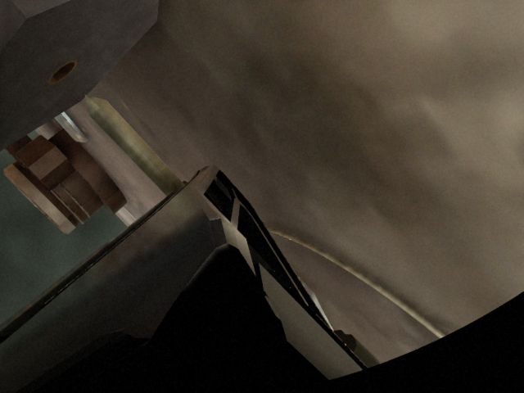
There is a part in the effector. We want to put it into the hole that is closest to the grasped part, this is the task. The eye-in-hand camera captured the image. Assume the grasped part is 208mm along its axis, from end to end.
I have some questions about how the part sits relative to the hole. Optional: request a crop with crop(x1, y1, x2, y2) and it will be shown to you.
crop(20, 10, 170, 160)
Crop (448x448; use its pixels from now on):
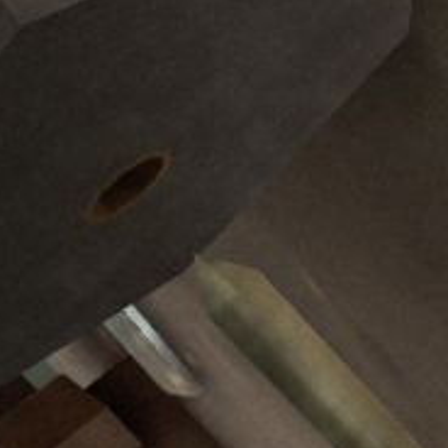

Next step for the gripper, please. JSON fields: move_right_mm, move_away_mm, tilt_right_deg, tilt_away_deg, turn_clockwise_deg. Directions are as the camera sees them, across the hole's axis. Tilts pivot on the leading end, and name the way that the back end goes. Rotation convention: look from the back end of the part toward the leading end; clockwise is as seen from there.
{"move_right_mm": -0.2, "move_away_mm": -6.0, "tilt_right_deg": 0, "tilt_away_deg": -15, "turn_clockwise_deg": 0}

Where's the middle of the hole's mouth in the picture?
(128, 187)

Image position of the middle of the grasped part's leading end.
(193, 252)

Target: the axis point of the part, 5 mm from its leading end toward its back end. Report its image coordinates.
(257, 320)

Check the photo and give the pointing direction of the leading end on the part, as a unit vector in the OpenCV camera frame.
[-0.58, -0.69, -0.42]

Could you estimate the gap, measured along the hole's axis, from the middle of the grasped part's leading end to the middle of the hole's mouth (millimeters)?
3.2 mm

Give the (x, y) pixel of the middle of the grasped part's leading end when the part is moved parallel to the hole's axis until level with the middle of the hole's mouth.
(153, 208)

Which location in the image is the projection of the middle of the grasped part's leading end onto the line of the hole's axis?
(172, 234)
